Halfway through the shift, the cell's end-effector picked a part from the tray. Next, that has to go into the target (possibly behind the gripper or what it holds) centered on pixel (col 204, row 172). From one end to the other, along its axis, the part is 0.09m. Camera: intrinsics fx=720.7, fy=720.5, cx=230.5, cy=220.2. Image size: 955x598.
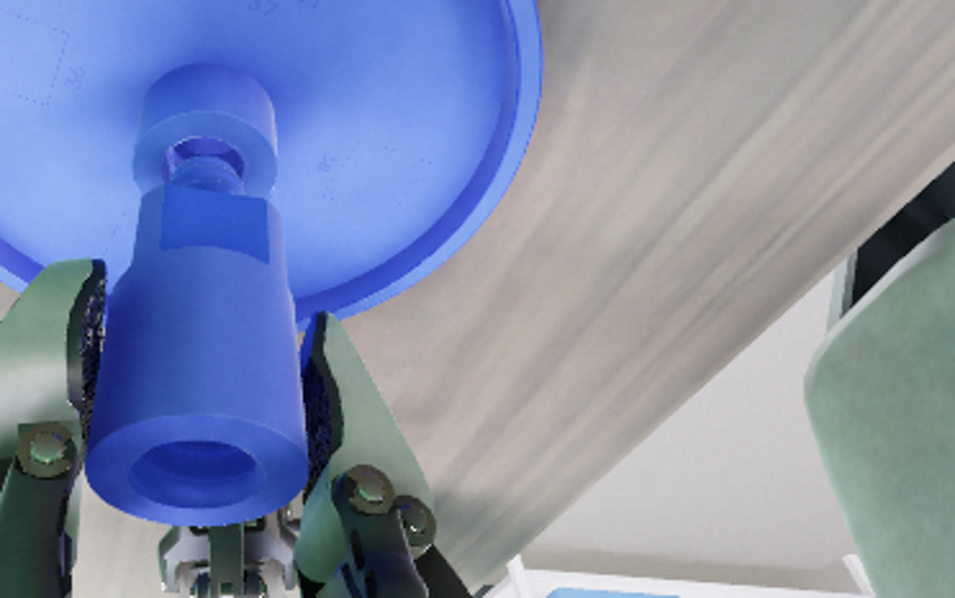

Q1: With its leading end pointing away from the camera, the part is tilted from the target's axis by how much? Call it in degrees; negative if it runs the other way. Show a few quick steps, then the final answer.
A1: Leading end at (205, 177)
50 mm back along its center line: (202, 313)
If it were straight, that would be at (200, 314)
The difference has a component of 1.5 px nearer to the camera
At about 2.76 px/mm, that's 1.5 / 2.76 = 0.5 mm
Its tail end leans asin(0.5 / 50) = 1° that way, so its leading end points further from the camera
Final answer: 1

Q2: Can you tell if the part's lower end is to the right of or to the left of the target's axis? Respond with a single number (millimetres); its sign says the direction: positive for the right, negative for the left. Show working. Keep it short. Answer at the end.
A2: Leading end at (205, 177), target at (204, 172)
Gap along the axis ≈ 8.8 mm
Pushed straight in, it lands at (206, 158)
Its miss has a component of 1.2 px to the right
Scale that way ≈ 3.39 px/mm
Offset = 1.2 / 3.39 = 0.4 mm
Final answer: 0.4

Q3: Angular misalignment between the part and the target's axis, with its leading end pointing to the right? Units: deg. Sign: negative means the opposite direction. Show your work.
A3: Leading end at (205, 177)
50 mm back along its center line: (202, 313)
If it were straight, that would be at (200, 314)
The difference has a component of 1.3 px to the right
At about 4.3 px/mm, that's 1.3 / 4.3 = 0.3 mm
Its tail end leans asin(0.3 / 50) = 0° that way
Final answer: 0

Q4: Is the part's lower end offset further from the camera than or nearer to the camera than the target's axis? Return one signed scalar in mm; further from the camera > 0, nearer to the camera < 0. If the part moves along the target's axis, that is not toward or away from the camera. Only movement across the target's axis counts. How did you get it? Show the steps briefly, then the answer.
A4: Leading end at (205, 177), target at (204, 172)
Gap along the axis ≈ 8.8 mm
Pushed straight in, it lands at (206, 158)
Its miss has a component of 14.5 px nearer to the camera
Scale that way ≈ 2.65 px/mm
Offset = 14.5 / 2.65 = 5.5 mm
Final answer: -5.5

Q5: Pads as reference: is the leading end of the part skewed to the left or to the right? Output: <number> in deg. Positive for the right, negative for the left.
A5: 1

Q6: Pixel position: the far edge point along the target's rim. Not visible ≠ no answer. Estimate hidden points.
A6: (203, 205)

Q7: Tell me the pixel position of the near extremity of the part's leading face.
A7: (206, 152)

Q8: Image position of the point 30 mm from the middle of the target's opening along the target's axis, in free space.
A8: (202, 243)

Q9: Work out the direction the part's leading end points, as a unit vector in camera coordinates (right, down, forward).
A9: [-0.01, -0.68, 0.74]

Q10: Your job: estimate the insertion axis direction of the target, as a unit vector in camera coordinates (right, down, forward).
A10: [0.00, -0.68, 0.73]

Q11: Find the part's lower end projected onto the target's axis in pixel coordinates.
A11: (204, 191)
